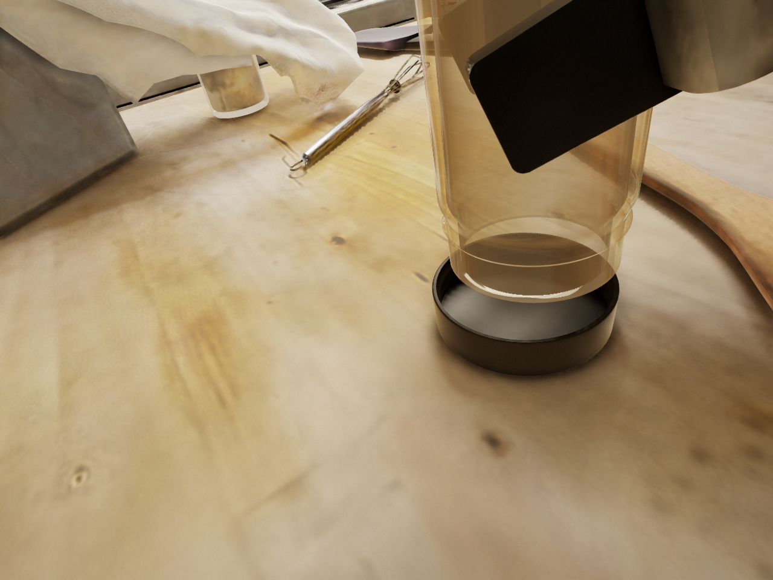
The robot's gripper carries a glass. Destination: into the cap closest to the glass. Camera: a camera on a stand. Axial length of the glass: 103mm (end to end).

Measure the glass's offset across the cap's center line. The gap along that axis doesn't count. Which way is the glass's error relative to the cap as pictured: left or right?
Right

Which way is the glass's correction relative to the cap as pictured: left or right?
Left

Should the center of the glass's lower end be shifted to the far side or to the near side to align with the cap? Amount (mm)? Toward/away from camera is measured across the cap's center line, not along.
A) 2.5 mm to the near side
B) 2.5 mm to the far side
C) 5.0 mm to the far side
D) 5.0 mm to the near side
D

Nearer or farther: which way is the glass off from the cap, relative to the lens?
Farther

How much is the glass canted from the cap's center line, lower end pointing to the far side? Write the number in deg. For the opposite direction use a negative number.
-1

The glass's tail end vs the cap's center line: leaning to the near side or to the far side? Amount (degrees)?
1 degree to the far side
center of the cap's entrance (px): [520, 280]
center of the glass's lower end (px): [531, 252]
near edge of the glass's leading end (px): [530, 303]
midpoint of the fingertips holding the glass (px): [459, 90]
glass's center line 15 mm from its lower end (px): [532, 203]
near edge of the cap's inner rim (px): [518, 340]
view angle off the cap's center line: 52 degrees
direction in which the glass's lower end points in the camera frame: [0.17, 0.79, 0.59]
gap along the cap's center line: 5.9 mm
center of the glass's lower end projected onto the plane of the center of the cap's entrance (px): [530, 269]
